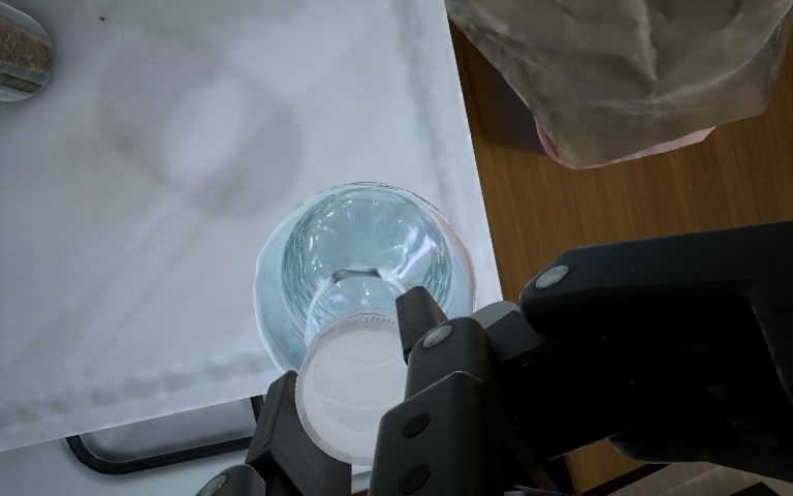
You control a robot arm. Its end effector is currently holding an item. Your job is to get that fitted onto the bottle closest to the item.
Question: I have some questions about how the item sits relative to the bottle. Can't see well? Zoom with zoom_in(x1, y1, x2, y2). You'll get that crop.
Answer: zoom_in(230, 176, 550, 496)
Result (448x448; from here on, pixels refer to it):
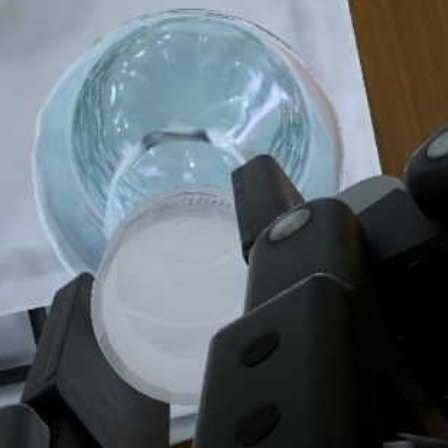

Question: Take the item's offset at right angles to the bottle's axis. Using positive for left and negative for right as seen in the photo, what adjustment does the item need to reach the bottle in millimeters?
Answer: +1.9 mm

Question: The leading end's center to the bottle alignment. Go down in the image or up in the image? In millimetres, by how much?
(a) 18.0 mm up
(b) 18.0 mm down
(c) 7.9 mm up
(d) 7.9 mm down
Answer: c

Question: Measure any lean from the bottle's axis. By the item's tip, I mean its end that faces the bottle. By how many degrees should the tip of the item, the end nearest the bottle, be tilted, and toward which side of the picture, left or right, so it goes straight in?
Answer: 3.5° to the left

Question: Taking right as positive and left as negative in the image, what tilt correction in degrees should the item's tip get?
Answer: -3.5°

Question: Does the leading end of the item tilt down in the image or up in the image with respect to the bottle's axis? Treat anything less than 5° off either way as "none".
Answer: none

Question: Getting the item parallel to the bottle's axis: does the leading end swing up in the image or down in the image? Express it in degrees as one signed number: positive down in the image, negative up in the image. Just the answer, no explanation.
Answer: -1.2

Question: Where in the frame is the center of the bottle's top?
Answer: (184, 218)

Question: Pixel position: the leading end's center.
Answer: (197, 280)

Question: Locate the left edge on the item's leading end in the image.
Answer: (100, 279)

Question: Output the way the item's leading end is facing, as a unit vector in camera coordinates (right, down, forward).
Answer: [0.02, -0.08, 1.00]

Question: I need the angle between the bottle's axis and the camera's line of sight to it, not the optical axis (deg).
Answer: 12.5°

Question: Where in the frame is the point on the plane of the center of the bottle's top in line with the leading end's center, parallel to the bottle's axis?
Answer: (197, 269)
